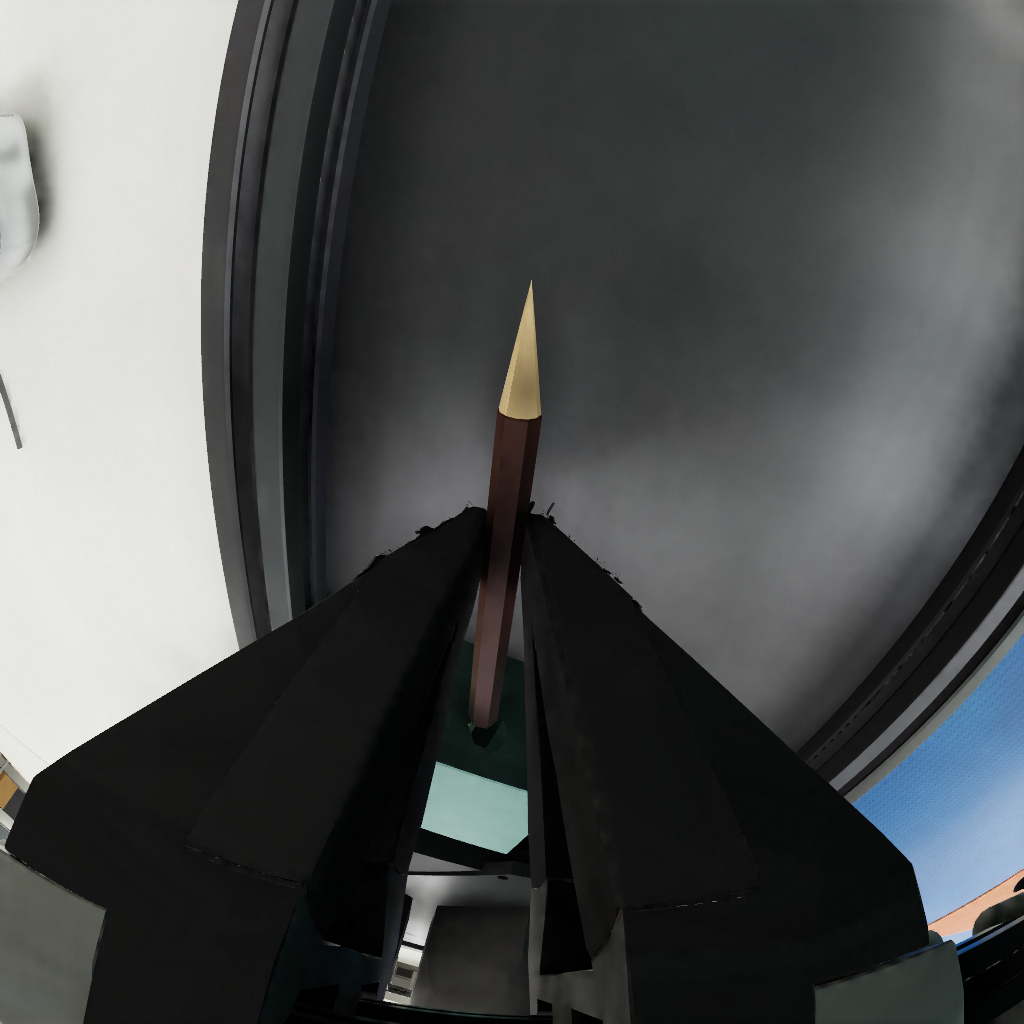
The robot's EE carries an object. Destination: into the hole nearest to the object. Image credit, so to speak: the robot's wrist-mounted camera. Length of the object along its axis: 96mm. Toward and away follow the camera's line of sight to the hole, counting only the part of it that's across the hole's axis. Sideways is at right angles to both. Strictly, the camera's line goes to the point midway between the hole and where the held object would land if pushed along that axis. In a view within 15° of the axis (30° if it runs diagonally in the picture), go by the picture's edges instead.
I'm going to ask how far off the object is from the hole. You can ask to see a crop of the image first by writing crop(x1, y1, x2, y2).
crop(380, 630, 550, 800)
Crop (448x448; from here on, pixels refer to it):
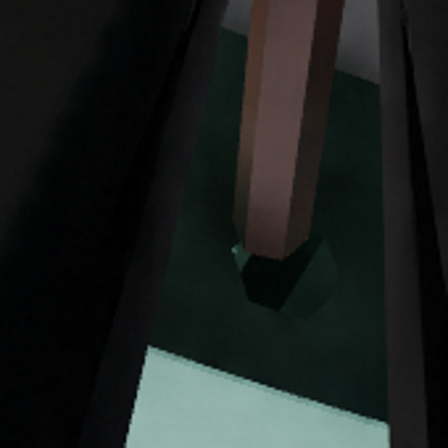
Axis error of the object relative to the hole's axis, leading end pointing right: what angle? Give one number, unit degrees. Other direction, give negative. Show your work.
Leading end at [270, 232]
20 mm back along its center line: [288, 89]
If it were straight, that would be at [338, 106]
The difference has a component of 52.3 px left
At about 12.45 px/mm, that's 52.3 / 12.45 = 4.2 mm
Its back end leans asin(4.2 / 20) = 12° that way, so its leading end points right
=> +12
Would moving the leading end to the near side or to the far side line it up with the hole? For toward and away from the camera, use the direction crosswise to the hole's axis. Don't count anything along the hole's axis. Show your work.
Leading end at [270, 232], hole at [288, 268]
Gap along the axis ≈ 0.7 mm
Pushed straight in, it lands at [268, 235]
Its miss has a component of 18.9 px to the far side
Scale that way ≈ 8.92 px/mm
Offset = 18.9 / 8.92 = 2.1 mm
=> Near side
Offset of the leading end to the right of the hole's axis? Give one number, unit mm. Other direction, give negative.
-3.0
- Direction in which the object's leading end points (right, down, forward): [-0.11, 0.84, 0.53]
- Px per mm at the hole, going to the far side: 9.0
